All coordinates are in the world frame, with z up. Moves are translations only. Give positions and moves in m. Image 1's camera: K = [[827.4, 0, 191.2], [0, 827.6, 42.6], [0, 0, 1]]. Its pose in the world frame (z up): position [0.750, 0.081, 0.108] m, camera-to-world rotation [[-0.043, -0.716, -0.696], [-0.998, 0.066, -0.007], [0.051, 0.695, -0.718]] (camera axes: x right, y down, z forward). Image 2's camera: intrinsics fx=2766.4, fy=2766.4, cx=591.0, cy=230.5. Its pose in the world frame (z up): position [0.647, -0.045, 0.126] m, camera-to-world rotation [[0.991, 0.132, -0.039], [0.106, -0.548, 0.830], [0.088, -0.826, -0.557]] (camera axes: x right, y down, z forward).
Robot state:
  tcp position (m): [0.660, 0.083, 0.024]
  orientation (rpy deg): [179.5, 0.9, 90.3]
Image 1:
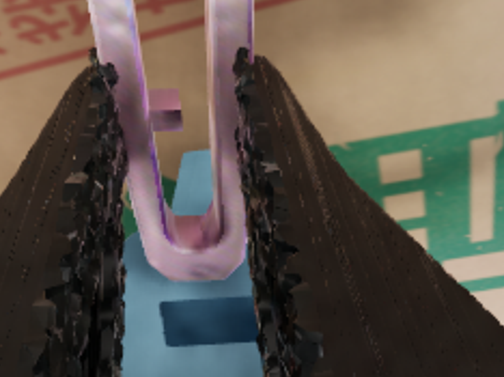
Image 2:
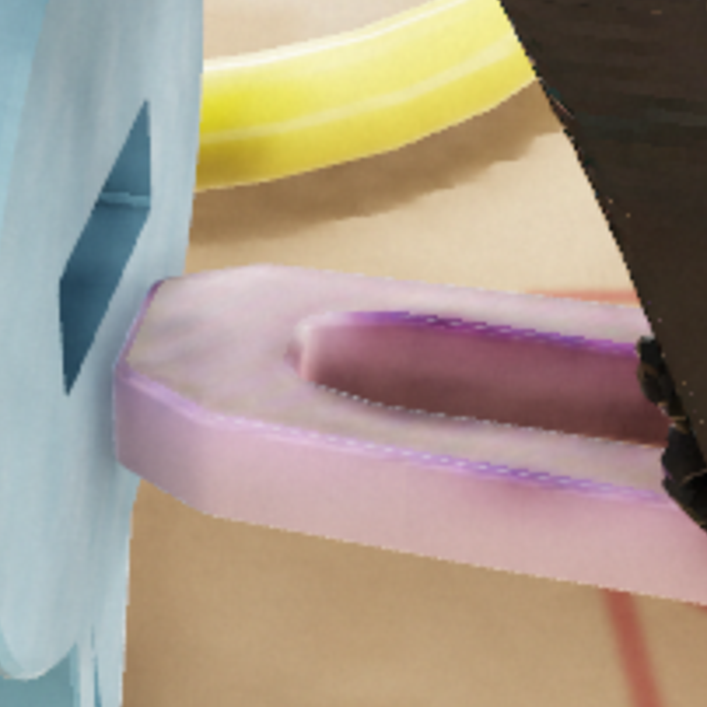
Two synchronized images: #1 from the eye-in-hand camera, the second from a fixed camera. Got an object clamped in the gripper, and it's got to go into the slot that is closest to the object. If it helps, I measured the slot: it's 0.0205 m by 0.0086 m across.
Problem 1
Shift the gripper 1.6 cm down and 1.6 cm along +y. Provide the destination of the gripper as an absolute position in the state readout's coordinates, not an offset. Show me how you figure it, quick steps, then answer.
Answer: Now at [0.660, 0.083, 0.024]
Move by [0.000, 0.016, -0.016]
x: 0.660 + 0.000 = 0.660
y: 0.083 + 0.016 = 0.099
z: 0.024 - 0.016 = 0.008
So: [0.660, 0.099, 0.008]
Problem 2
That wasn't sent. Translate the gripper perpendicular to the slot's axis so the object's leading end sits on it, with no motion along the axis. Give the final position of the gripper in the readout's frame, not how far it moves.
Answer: [0.660, 0.080, 0.035]
